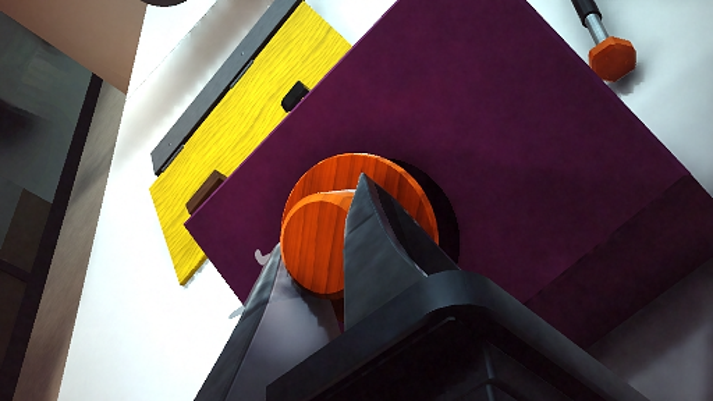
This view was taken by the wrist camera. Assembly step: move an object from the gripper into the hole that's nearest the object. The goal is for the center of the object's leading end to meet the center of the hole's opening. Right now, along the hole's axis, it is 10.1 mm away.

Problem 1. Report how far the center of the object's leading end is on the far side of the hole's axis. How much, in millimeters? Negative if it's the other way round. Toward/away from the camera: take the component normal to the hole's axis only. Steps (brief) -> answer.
Leading end at (359, 238), hole at (379, 239)
Gap along the axis ≈ 10.1 mm
Pushed straight in, it lands at (376, 233)
Its miss has a component of 1.1 px further from the camera
Scale that way ≈ 4.14 px/mm
Offset = 1.1 / 4.14 = 0.3 mm
Answer: 0.3

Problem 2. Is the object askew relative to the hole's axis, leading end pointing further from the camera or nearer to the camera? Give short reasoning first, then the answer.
Leading end at (359, 238)
10 mm back along its center line: (336, 243)
If it were straight, that would be at (340, 243)
The difference has a component of 3.7 px further from the camera
At about 4.55 px/mm, that's 3.7 / 4.55 = 0.8 mm
Its tail end leans asin(0.8 / 10) = 5° that way, so its leading end points nearer to the camera
Answer: Nearer

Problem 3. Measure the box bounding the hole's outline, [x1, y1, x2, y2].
[305, 157, 459, 321]

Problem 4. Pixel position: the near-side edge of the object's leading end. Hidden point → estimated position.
(435, 216)

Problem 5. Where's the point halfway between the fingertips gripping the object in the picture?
(334, 222)

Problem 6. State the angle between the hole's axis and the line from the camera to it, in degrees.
22°

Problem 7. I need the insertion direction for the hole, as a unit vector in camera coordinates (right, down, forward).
[0.39, -0.05, 0.92]
